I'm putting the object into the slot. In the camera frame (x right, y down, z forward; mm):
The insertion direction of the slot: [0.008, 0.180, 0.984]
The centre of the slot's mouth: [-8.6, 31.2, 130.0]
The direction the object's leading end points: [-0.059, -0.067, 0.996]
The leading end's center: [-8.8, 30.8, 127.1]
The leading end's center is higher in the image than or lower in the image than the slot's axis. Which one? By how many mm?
0 mm
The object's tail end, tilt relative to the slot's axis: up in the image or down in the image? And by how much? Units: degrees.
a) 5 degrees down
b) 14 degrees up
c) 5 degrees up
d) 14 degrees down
d
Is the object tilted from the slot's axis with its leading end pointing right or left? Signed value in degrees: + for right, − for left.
-4
